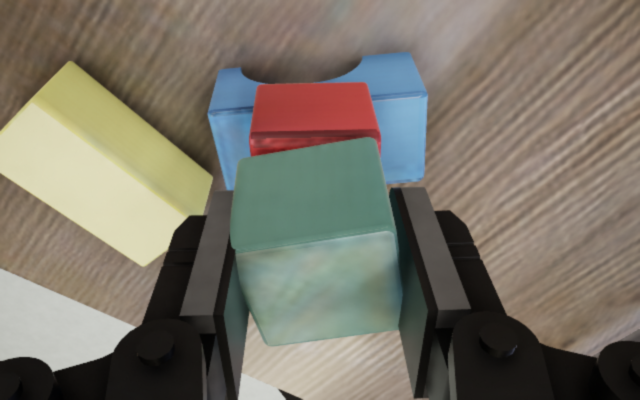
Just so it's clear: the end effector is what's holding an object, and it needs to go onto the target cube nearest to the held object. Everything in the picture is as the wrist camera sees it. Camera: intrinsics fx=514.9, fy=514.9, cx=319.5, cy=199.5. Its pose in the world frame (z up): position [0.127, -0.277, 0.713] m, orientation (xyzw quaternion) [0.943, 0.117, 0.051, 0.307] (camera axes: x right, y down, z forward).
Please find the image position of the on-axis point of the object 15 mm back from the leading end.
(319, 242)
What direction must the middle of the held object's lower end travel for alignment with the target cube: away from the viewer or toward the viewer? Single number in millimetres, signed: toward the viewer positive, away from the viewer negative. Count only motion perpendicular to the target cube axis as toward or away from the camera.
0.3
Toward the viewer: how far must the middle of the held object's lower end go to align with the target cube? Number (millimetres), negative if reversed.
0.3
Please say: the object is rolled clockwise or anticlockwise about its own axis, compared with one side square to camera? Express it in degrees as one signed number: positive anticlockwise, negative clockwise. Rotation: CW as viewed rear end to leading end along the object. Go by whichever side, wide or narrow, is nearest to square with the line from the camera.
9
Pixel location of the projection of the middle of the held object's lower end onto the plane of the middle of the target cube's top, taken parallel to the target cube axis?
(317, 193)
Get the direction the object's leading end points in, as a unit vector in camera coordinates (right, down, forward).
[-0.03, -0.64, 0.77]
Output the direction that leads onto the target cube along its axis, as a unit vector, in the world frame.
[0.00, 0.00, -1.00]
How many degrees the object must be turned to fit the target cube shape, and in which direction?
10° clockwise
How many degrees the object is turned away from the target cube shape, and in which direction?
10° counterclockwise
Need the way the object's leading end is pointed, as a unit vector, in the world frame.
[-0.02, 0.06, -1.00]
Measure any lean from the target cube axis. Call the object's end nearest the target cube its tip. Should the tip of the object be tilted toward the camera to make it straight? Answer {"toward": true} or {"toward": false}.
{"toward": false}
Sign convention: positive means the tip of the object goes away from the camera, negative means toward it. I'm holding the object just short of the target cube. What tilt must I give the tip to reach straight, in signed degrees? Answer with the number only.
4
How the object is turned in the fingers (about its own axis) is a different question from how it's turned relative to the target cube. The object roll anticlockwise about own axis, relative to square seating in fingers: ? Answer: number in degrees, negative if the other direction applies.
10
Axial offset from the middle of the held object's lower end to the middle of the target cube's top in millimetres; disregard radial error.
1.3 mm
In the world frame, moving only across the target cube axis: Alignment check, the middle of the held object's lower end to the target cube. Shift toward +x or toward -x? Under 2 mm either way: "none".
none
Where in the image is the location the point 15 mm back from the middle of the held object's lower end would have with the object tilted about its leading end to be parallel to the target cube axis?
(319, 239)
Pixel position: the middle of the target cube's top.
(317, 192)
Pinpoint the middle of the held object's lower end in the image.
(317, 197)
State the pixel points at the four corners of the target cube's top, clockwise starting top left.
(248, 141), (384, 137), (377, 237), (259, 240)
